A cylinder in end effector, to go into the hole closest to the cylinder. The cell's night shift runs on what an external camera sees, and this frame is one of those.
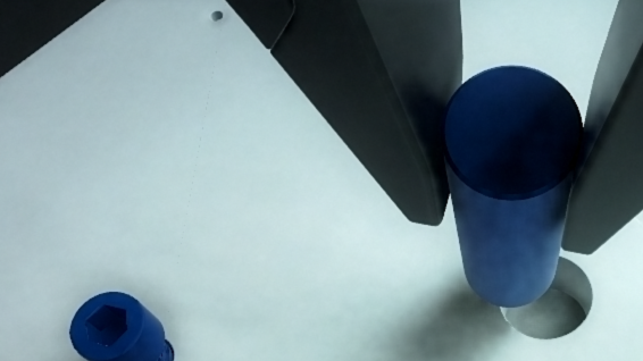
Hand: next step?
Swing the cylinder's tail end 2° left and 11° away from the camera, pivoting on its bottom. Move the cylinder 6.0 mm right and 2.7 mm toward the camera. Then slide it straight in.
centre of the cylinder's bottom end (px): (509, 263)
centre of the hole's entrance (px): (545, 295)
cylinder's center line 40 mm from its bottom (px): (511, 164)
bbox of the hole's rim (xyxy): [499, 254, 591, 338]
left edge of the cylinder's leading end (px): (463, 264)
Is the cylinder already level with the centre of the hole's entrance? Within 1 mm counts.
no
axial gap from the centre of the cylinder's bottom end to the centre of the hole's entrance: 8.0 mm
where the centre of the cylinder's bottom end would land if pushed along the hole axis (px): (511, 284)
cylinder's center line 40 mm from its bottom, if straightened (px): (496, 109)
